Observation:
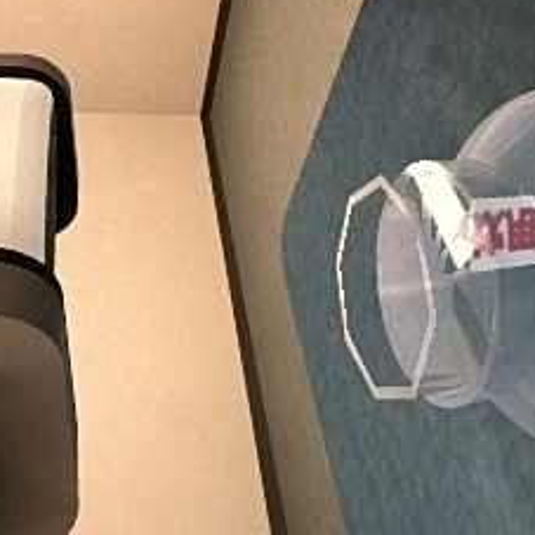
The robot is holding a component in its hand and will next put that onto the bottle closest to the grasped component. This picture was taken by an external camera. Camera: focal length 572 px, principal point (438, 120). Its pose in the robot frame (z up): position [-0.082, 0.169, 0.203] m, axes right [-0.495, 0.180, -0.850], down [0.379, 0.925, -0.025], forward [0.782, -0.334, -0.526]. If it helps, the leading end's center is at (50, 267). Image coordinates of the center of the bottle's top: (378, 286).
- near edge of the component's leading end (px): (42, 256)
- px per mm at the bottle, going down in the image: 7.6
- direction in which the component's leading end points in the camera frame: [0.84, 0.01, 0.54]
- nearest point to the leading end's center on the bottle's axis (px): (50, 332)
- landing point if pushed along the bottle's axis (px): (394, 236)

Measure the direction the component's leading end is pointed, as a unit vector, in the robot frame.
[0.01, -0.02, -1.00]

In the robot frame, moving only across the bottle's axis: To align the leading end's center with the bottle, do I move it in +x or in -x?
+x

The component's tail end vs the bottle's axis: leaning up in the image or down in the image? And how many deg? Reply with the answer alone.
down, 0.9°

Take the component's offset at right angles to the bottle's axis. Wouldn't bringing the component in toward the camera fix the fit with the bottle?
No

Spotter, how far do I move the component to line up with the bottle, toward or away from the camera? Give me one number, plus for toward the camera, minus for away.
-6 mm

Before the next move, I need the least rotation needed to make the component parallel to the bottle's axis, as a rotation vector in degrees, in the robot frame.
[1, 0, 0]

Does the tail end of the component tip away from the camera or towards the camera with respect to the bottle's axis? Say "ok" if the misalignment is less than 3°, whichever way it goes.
ok

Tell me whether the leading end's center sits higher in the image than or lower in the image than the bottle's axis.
higher

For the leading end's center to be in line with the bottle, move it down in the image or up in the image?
down

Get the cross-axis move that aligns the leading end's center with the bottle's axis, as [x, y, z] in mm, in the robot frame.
[7.0, 5.4, 0.0]
